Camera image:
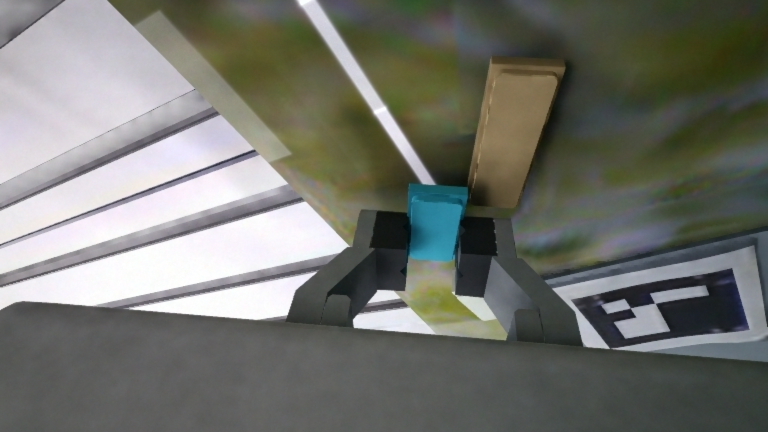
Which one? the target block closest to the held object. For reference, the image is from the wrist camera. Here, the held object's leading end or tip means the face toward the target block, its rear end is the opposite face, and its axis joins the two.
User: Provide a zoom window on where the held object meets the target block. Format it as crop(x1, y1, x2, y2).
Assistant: crop(300, 0, 700, 400)
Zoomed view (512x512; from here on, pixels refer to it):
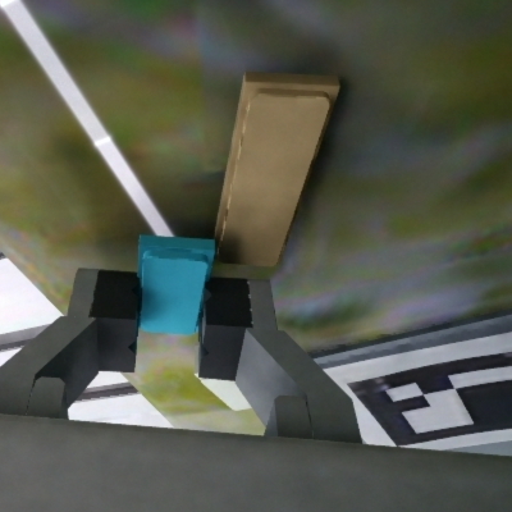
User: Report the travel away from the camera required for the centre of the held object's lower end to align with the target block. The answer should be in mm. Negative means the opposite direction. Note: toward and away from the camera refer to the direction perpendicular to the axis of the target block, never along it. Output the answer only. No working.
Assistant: -23.4
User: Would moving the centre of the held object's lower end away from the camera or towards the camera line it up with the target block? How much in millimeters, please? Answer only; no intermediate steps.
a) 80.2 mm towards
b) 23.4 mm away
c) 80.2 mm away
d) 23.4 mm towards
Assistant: d
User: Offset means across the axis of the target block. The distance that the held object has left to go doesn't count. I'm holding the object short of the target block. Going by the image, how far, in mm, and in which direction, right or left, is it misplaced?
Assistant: 19.6 mm, left
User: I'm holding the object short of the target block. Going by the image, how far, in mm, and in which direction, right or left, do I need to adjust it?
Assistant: 19.6 mm, right
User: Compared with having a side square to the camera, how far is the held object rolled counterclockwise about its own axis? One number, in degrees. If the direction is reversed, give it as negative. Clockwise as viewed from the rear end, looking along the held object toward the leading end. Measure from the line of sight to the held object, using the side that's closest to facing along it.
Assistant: -2
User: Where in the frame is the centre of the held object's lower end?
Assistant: (171, 281)
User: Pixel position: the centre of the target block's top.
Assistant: (265, 194)
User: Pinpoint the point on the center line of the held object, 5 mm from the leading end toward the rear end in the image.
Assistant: (171, 299)
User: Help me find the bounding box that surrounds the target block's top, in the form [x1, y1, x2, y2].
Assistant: [215, 93, 334, 268]
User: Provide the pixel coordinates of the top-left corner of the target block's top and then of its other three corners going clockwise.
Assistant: (249, 93), (334, 97), (277, 268), (215, 263)
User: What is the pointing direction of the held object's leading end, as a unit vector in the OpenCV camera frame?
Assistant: [0.10, -0.80, 0.60]
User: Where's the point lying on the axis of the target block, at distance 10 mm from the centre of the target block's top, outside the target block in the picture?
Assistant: (268, 231)
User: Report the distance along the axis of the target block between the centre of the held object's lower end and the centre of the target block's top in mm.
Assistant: 4.1 mm
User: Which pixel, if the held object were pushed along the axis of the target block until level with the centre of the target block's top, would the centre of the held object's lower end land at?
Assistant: (172, 267)
